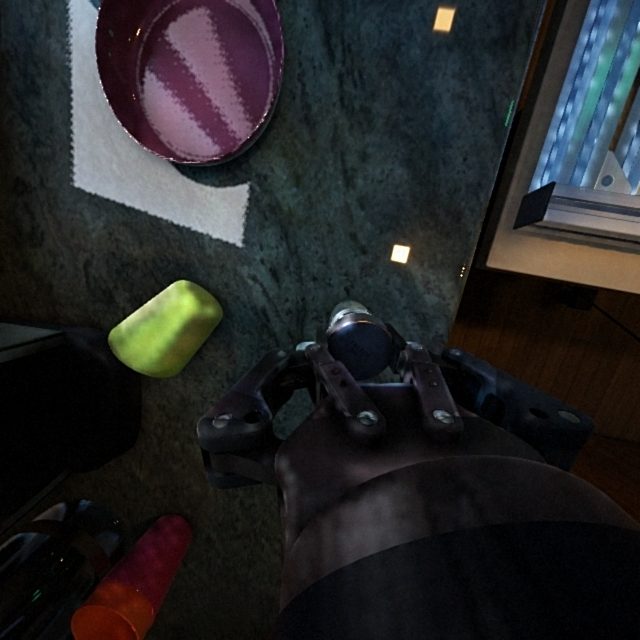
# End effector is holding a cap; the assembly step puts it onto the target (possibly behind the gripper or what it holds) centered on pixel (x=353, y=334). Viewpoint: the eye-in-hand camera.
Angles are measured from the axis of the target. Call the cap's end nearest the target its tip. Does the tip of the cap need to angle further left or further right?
Further right
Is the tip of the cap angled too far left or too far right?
Too far left
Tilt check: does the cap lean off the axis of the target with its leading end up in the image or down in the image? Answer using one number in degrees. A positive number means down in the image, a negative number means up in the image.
-11
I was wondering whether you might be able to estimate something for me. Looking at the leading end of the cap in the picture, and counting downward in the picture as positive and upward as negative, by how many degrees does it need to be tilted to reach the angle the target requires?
+11°
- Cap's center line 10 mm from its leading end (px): (358,349)
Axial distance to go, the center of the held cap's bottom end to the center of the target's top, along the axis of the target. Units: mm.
Hard to tell from nearly end-on: about 20 to 39 mm. A side view would help.
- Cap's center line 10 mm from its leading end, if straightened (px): (357,346)
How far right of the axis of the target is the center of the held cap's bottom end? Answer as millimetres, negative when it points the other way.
0.1
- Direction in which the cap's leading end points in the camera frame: [-0.01, -0.35, 0.94]
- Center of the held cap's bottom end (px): (356,342)
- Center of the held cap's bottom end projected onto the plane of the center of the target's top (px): (353,334)
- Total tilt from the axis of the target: 12 deg
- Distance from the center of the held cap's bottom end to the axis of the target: 0.4 mm
